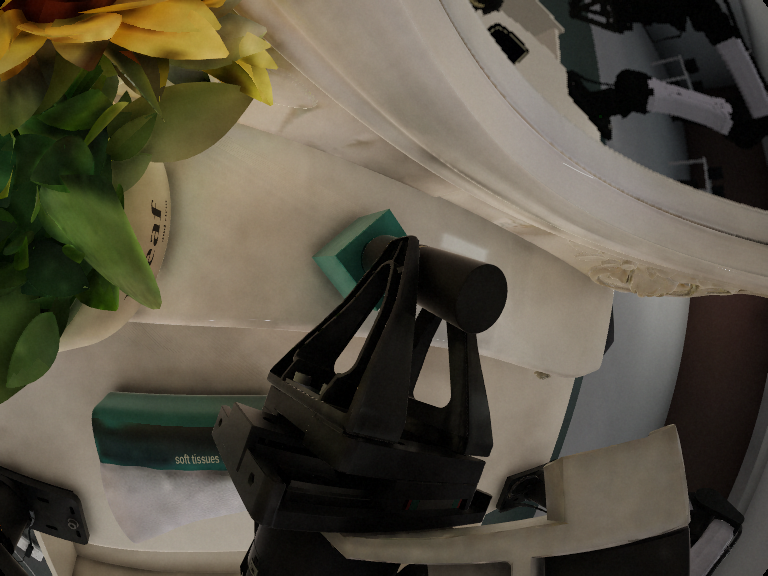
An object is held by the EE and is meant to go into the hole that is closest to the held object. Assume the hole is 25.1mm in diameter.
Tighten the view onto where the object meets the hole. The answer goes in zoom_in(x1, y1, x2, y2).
zoom_in(310, 120, 520, 330)
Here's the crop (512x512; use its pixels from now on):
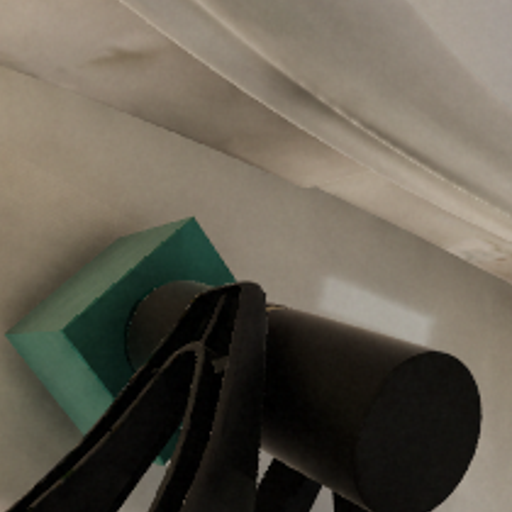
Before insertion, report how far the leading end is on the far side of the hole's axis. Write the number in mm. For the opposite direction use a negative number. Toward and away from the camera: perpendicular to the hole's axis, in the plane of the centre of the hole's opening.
-2
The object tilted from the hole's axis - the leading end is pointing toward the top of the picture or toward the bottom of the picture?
up
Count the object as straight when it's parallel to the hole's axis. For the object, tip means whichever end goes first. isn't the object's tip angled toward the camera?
no
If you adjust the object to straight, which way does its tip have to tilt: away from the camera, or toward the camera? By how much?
Toward the camera, 2 degrees
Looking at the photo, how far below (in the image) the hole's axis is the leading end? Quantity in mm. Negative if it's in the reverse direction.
0
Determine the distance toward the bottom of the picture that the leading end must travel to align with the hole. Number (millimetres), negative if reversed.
0
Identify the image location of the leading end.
x=179, y=337
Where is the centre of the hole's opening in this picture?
x=175, y=339
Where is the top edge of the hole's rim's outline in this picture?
x=174, y=282
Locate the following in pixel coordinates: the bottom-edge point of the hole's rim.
x=176, y=397
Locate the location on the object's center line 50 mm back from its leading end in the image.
x=320, y=395
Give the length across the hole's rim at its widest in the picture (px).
115 px
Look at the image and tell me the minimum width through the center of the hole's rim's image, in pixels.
100 px
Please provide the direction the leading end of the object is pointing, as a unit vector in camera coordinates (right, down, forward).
[-0.45, -0.26, 0.85]
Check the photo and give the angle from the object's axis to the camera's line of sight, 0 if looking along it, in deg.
29°
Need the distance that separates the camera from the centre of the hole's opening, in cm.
17.4 cm
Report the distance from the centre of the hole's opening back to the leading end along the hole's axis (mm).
5 mm
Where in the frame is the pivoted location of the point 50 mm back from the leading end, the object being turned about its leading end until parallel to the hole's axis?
x=331, y=334
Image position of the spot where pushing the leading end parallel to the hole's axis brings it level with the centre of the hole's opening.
x=168, y=337
